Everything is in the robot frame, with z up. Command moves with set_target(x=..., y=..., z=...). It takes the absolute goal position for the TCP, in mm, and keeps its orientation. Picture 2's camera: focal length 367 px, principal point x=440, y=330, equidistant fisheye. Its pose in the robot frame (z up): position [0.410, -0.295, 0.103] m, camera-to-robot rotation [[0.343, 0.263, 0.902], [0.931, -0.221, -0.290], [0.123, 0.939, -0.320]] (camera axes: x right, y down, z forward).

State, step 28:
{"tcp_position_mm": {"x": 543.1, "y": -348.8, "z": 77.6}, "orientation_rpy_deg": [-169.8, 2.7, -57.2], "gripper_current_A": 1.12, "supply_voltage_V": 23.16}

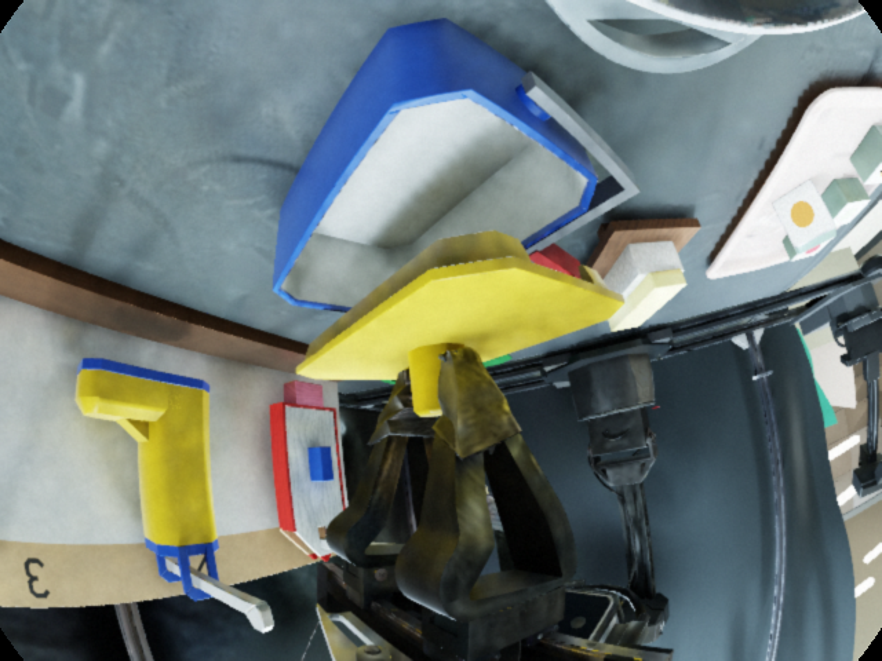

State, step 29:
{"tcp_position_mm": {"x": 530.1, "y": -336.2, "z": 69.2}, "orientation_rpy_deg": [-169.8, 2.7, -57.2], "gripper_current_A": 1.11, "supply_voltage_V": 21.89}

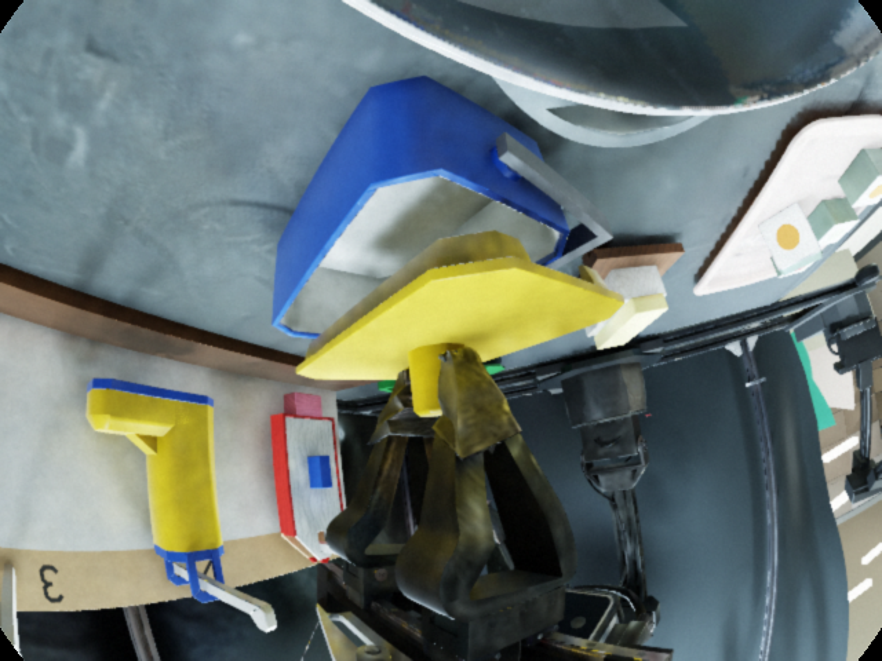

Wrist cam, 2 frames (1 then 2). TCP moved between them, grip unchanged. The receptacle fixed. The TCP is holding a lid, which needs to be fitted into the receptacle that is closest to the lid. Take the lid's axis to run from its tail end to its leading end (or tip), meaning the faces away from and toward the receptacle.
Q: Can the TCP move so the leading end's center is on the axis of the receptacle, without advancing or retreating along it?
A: set_target(x=526.7, y=-347.4, z=69.2)
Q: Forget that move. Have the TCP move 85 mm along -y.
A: set_target(x=530.1, y=-421.2, z=69.2)
